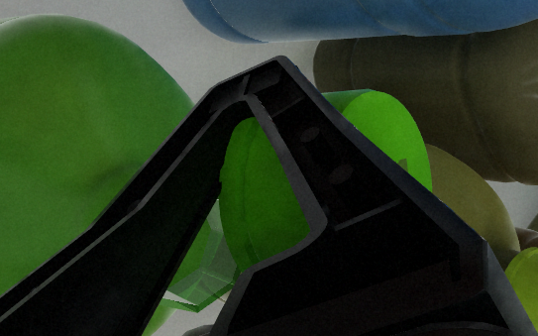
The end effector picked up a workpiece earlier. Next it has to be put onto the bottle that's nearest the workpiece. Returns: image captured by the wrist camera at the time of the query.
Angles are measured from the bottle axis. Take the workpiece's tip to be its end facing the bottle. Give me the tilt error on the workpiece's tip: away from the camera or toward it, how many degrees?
Toward the camera, 13°
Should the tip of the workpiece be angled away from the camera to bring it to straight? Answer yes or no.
yes
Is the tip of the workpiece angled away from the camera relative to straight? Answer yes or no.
no
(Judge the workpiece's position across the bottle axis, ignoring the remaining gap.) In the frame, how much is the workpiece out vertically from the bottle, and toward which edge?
13.8 mm, toward the top edge
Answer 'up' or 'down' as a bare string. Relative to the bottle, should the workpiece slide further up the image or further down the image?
down
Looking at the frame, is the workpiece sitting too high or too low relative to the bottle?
Too high
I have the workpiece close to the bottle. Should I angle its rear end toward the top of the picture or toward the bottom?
Bottom
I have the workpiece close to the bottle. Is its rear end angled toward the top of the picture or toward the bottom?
Top
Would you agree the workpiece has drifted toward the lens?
Yes
